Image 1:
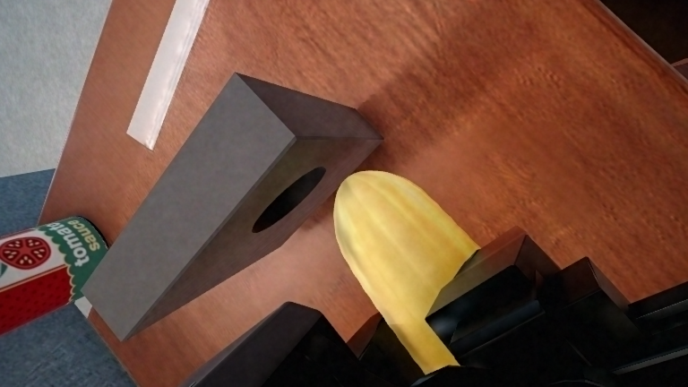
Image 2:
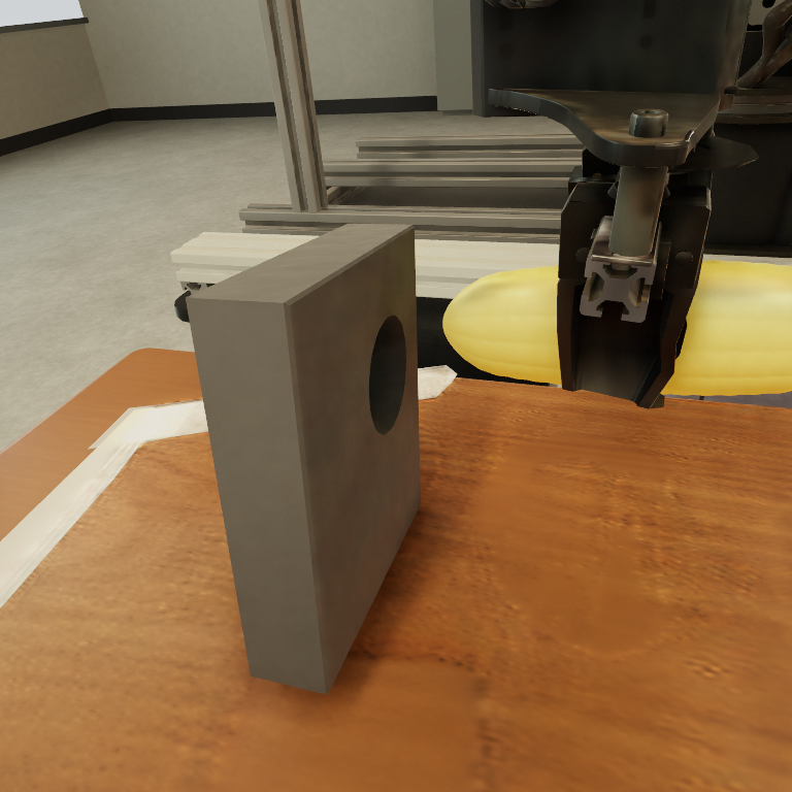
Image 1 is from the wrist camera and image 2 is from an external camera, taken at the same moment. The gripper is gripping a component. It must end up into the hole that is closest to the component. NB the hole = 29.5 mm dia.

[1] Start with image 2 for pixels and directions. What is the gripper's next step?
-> Swing the component's back end 2° down in the image and 3° farther from the camera, pivoting on its leading end. Shift the component 0.0143 m down in the image and 0.0161 m closer to the camera. Then push it straight in.
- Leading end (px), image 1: (346, 178)
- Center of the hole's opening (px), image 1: (290, 199)
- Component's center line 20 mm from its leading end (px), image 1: (396, 237)
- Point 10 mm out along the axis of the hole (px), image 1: (312, 223)
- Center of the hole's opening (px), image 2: (389, 374)
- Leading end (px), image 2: (443, 322)
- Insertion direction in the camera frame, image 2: [-0.95, -0.09, 0.29]
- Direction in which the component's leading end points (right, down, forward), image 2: [-0.94, -0.06, 0.34]
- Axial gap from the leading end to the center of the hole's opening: 0.0091 m
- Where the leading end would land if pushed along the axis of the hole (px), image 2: (411, 320)
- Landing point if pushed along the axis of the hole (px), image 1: (323, 154)
